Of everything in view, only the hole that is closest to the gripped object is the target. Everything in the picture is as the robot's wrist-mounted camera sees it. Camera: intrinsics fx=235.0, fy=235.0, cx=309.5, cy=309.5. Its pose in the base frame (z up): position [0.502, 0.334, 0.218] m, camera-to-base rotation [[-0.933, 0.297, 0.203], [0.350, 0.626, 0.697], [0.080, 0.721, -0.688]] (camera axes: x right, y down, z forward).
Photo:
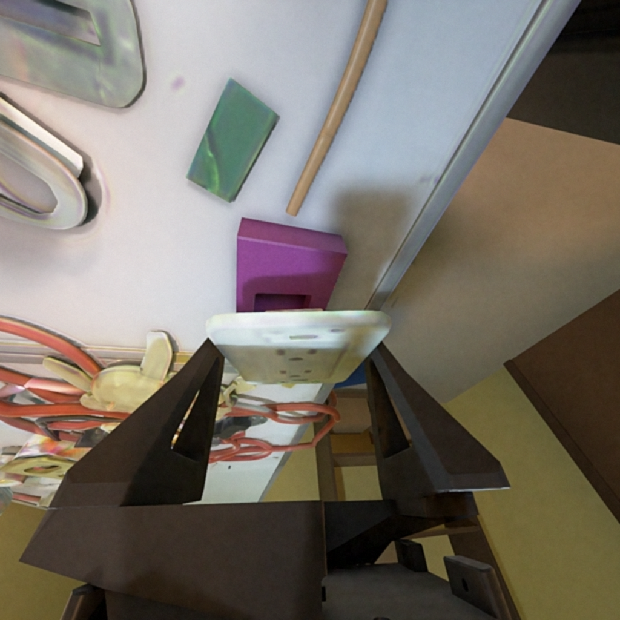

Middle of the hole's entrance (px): (277, 325)
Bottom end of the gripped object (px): (294, 330)
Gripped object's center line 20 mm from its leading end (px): (293, 359)
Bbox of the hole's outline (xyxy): [249, 293, 310, 350]
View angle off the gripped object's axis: 65°
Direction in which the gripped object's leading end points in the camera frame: [0.00, -0.87, 0.49]
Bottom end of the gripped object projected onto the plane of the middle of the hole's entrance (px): (293, 319)
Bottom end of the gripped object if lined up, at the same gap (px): (276, 336)

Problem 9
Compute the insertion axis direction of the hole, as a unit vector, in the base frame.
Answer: [0.00, 0.00, -1.00]

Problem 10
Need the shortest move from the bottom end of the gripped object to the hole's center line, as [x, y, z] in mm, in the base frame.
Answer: [13.0, 0.9, 0.0]

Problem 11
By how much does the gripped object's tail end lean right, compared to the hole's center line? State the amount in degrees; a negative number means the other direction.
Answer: -3

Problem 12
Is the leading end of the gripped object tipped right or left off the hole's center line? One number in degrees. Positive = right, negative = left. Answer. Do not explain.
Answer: 3

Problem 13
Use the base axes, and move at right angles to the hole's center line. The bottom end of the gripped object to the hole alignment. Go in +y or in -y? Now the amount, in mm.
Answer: +y, 0.9 mm

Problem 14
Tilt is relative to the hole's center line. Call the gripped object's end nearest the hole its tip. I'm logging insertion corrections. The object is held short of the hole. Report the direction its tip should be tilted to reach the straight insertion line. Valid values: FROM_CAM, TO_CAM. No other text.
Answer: FROM_CAM

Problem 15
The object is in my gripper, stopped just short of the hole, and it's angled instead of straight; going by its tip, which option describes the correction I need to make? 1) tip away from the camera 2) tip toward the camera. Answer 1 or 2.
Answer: 1

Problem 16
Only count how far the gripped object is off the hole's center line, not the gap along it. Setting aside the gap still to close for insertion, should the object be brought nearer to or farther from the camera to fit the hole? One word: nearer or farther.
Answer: farther

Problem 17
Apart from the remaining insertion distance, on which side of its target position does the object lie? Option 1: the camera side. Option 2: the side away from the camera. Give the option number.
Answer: 1

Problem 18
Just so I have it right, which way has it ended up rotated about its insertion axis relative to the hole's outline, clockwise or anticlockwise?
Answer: Anticlockwise

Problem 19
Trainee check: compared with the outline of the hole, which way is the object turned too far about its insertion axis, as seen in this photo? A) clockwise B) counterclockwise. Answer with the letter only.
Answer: B
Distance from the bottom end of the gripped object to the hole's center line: 13.1 mm
